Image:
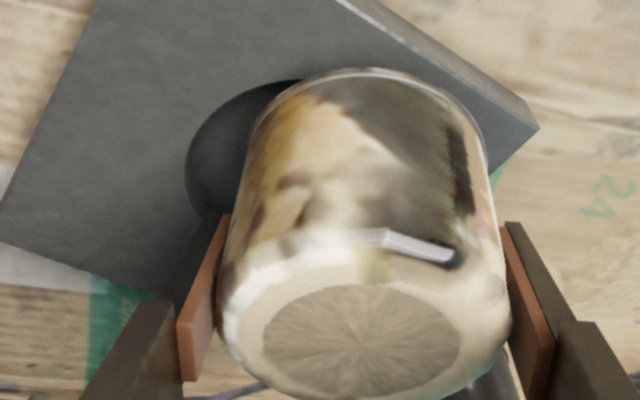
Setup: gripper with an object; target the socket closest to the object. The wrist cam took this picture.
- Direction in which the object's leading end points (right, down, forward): [0.06, -0.69, 0.73]
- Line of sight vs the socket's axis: 39.8°
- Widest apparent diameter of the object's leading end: 237 px
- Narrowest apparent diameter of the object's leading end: 181 px
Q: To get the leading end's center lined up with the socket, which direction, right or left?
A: Left
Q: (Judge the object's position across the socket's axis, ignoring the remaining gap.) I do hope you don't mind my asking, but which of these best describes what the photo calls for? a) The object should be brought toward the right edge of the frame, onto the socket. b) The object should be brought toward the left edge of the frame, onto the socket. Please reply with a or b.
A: b
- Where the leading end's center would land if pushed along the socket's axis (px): (359, 142)
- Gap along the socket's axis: 11.3 mm
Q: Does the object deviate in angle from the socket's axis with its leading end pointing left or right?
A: Right
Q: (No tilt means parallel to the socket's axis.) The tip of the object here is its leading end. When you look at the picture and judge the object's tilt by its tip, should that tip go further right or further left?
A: The tip should go further left.
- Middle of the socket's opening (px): (302, 181)
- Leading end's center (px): (363, 166)
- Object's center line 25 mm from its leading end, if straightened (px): (374, 227)
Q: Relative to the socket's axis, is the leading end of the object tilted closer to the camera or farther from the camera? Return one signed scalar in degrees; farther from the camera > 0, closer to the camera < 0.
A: -1.1
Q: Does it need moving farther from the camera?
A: Yes.
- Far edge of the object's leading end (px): (369, 245)
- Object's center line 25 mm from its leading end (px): (362, 229)
